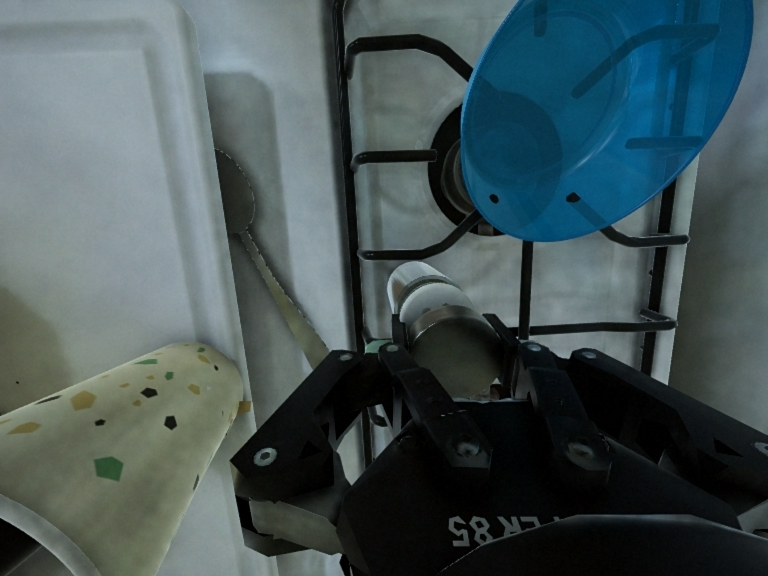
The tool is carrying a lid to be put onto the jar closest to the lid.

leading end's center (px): (449, 345)
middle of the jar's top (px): (439, 323)
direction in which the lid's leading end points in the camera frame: [-0.01, -0.32, 0.95]
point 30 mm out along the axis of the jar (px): (454, 345)
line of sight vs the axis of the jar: 22°
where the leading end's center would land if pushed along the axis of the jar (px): (446, 340)
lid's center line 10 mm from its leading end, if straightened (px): (454, 354)
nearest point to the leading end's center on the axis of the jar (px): (441, 327)

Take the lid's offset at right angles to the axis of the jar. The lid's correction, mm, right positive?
-4 mm

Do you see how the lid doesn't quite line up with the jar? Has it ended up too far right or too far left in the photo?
It's ended up too far right.

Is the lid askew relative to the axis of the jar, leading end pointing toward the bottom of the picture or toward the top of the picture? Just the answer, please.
up

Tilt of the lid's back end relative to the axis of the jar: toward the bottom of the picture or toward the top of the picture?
down

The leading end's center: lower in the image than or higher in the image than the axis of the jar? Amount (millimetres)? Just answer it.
10 mm lower

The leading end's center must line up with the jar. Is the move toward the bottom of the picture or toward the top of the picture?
up
